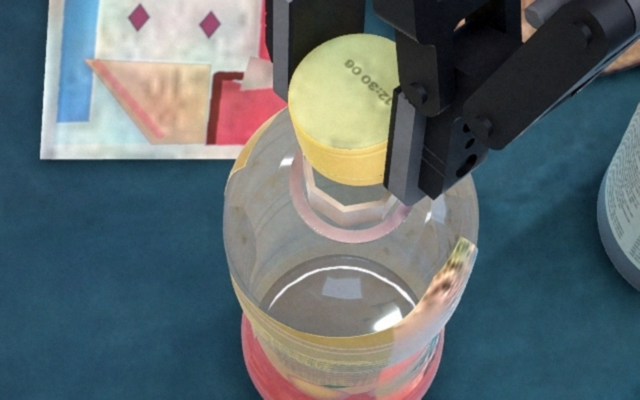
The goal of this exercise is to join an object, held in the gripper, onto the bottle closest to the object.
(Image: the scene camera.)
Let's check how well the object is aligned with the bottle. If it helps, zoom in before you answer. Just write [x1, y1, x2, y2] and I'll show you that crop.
[240, 30, 470, 260]
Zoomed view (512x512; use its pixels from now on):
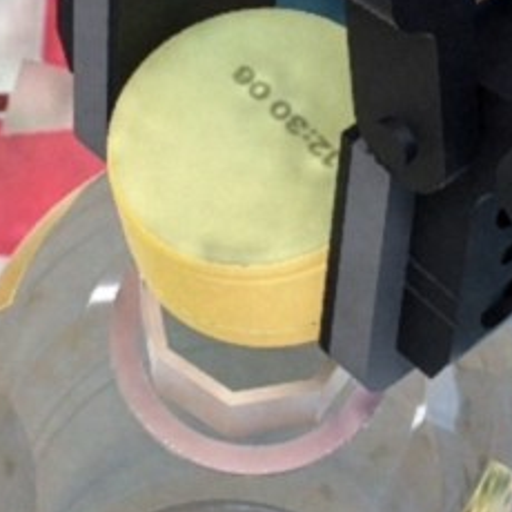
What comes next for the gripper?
Tilt the object's top 10 deg right and 10 deg toward the camera, pivoting on its bottom. Shift the object 2 mm left and 1 mm toward the camera. Then slide it straight on.
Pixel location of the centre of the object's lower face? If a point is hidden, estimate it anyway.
(277, 216)
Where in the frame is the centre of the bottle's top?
(256, 294)
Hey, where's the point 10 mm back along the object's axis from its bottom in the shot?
(264, 168)
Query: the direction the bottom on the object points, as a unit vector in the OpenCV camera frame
[0.15, 0.45, 0.88]
